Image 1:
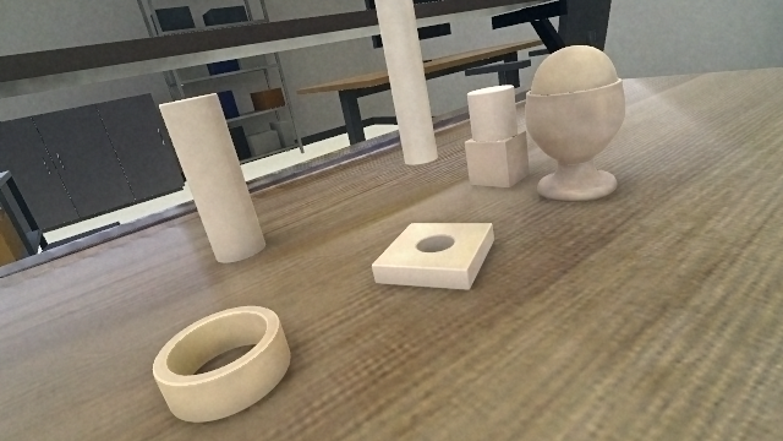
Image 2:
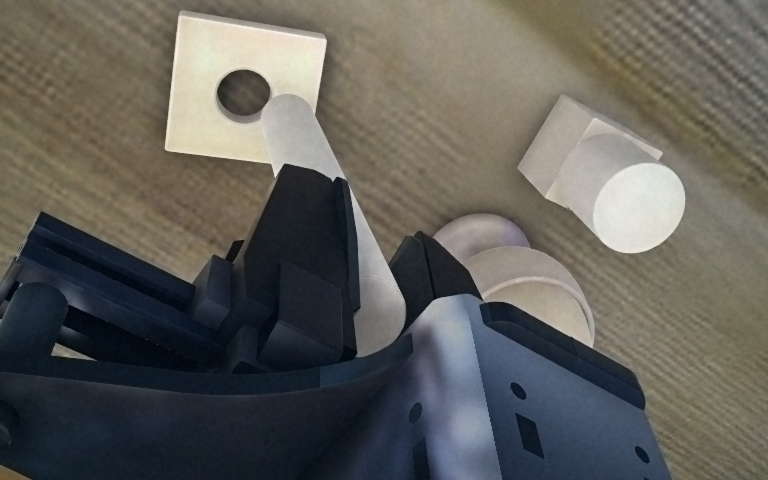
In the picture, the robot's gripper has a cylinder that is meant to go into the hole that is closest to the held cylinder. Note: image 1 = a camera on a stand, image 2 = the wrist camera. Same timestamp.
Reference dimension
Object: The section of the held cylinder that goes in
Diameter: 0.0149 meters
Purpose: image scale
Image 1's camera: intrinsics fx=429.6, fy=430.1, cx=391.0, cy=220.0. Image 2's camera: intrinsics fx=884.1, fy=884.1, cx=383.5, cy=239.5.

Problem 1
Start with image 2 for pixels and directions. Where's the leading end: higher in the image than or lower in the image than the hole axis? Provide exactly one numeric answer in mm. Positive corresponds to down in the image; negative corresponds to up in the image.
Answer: -2.5

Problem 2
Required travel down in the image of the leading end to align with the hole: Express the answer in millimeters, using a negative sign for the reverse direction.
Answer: 2.5
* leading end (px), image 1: (421, 160)
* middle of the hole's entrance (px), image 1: (435, 243)
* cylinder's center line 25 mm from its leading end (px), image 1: (411, 103)
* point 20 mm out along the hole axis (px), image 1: (428, 201)
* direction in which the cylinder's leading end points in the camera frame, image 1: [0.20, 0.92, 0.34]
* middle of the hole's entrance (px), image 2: (244, 97)
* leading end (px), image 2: (287, 119)
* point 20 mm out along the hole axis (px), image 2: (246, 114)
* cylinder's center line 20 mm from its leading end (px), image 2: (293, 140)
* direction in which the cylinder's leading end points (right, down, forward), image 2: [-0.18, -0.39, 0.90]
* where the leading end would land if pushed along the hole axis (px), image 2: (279, 87)
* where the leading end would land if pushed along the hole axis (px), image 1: (433, 233)
